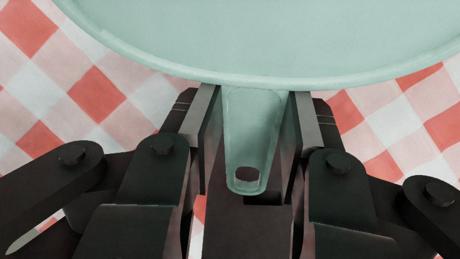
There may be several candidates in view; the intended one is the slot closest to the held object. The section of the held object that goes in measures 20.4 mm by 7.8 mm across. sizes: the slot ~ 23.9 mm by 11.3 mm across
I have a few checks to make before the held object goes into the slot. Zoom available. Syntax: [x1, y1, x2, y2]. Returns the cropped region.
[150, 29, 380, 259]
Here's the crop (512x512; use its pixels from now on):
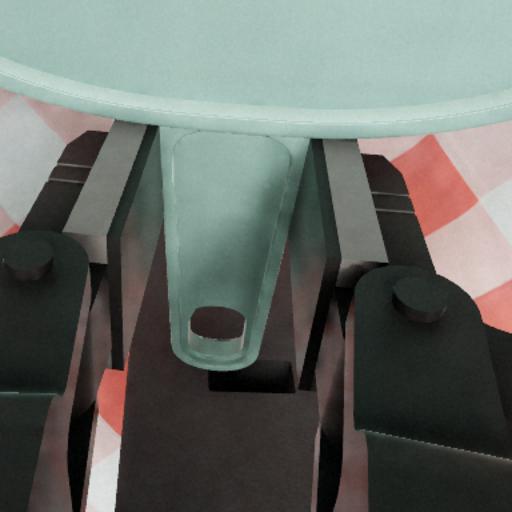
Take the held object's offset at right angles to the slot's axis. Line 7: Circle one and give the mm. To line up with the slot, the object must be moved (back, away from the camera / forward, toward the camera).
Back, away from the camera, 14 mm
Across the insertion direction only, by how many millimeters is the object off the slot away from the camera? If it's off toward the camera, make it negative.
-14 mm
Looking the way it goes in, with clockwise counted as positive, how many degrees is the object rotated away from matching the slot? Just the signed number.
+6
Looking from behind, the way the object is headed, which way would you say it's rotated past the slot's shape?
Clockwise.
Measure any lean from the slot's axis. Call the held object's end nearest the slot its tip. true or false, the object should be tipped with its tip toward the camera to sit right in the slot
true
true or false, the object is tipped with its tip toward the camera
false
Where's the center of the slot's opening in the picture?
(250, 375)
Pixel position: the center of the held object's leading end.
(214, 357)
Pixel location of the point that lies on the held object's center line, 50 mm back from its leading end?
(225, 227)
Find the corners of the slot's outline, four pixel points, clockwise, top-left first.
(207, 358), (290, 360), (296, 393), (208, 391)
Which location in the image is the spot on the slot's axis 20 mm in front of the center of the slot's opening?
(258, 327)
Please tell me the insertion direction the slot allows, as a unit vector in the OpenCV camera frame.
[-0.03, 0.77, 0.64]
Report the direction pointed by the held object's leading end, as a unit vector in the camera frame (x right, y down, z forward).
[0.00, 0.63, 0.77]
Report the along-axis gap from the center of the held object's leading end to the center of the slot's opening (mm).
22 mm
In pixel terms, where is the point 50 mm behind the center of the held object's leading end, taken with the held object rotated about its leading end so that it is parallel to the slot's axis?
(231, 191)
